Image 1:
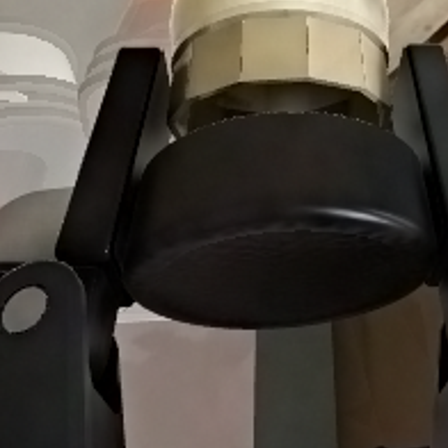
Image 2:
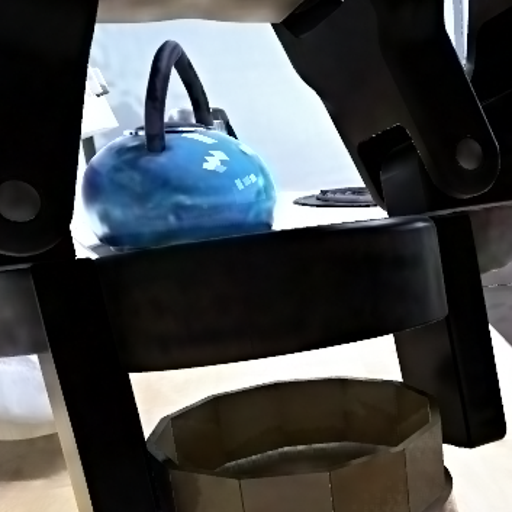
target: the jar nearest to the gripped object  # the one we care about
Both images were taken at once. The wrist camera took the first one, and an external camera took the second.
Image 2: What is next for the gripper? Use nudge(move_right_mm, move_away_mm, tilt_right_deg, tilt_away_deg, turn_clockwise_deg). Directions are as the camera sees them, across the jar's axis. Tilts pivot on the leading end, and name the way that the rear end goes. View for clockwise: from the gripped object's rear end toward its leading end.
nudge(0.6, -2.3, 4, -8, 0)
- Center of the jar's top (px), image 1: (282, 127)
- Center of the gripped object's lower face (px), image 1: (284, 186)
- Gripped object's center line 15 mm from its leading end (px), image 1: (284, 282)
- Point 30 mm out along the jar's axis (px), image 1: (284, 314)
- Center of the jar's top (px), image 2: (299, 419)
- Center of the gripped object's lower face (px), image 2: (285, 342)
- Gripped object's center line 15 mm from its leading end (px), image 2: (265, 239)
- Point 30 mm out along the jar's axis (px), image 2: (274, 215)
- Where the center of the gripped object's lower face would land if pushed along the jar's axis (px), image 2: (294, 414)
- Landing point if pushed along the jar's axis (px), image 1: (283, 123)
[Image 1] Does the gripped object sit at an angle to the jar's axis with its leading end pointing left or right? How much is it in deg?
Right, 1°
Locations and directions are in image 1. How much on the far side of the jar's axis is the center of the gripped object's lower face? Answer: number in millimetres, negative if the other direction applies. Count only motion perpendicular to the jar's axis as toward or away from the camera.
-2.3
